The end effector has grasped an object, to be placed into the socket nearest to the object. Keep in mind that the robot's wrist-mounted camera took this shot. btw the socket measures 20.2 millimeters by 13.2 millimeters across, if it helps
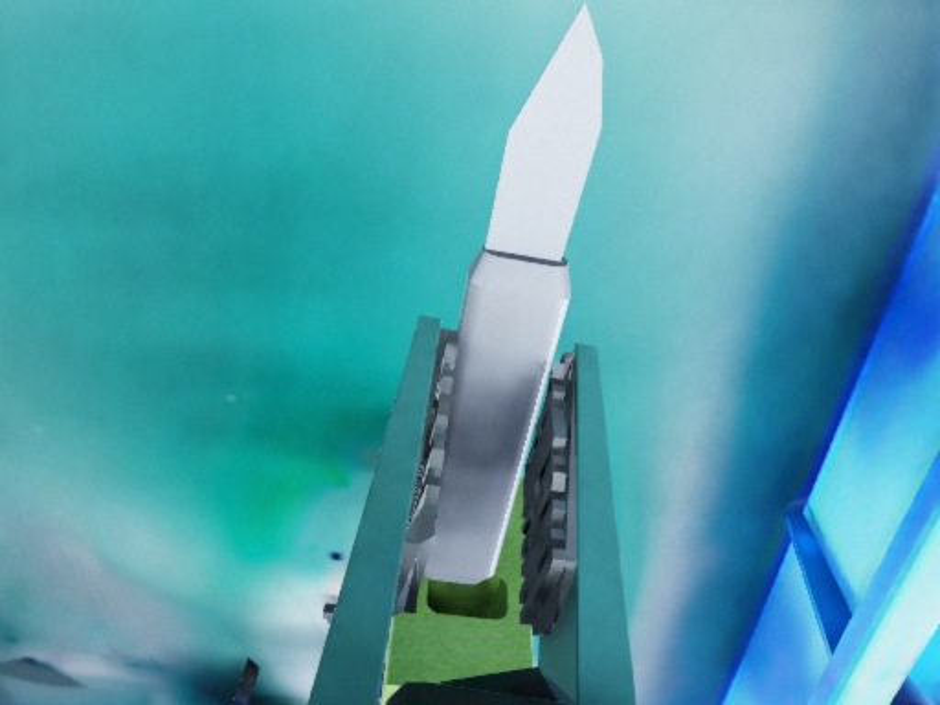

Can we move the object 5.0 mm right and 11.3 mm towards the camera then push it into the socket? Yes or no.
No. That move goes the wrong way. Tilt the object's back end 4° towards the camera, pivoting on its leading end. Shift the object 5.0 mm right and 11.3 mm away from the camera. Then guide it straight in.
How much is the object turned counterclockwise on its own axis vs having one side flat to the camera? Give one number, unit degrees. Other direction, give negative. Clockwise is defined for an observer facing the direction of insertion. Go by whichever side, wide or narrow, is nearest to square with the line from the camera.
8
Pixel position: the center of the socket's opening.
(467, 594)
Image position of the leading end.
(451, 568)
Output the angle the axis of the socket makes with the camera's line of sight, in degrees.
39
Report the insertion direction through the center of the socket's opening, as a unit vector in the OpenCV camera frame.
[-0.15, 0.81, 0.56]
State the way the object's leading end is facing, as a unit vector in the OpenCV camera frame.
[-0.18, 0.85, 0.50]
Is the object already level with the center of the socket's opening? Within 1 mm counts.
No
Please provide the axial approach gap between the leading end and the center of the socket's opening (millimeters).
21.5
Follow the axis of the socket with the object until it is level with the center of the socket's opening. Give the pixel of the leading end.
(439, 627)
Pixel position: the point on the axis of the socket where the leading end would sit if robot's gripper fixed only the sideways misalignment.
(481, 535)
